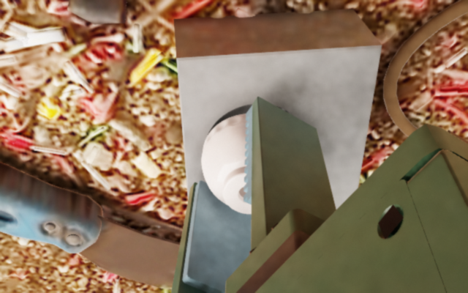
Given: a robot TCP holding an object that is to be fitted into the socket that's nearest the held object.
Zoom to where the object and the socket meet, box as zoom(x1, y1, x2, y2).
zoom(170, 30, 380, 240)
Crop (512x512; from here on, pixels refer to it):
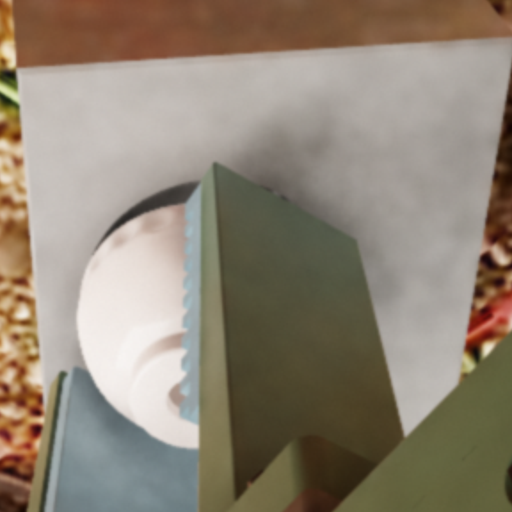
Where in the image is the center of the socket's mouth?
(207, 284)
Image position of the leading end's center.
(197, 302)
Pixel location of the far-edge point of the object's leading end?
(219, 390)
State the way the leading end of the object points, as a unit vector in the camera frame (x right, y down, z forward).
[0.04, -0.57, 0.82]
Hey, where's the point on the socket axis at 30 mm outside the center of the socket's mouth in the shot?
(240, 415)
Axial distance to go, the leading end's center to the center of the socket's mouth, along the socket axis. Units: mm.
4.5 mm
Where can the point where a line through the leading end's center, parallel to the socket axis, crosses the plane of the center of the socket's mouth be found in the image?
(193, 284)
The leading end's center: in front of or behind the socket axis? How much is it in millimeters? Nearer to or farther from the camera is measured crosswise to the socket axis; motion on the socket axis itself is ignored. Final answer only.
In front, 0.6 mm
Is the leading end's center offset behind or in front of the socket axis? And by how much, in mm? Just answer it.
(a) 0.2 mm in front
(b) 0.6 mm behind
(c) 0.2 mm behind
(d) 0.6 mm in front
d
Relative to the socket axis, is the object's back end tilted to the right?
No
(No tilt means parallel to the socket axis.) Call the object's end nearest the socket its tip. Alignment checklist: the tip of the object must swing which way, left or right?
left
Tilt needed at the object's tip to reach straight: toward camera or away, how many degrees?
Toward, 3°
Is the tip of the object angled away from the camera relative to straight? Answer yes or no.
yes
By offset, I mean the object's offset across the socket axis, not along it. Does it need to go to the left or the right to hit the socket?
right
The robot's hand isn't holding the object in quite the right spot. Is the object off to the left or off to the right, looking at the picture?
It's off to the left.
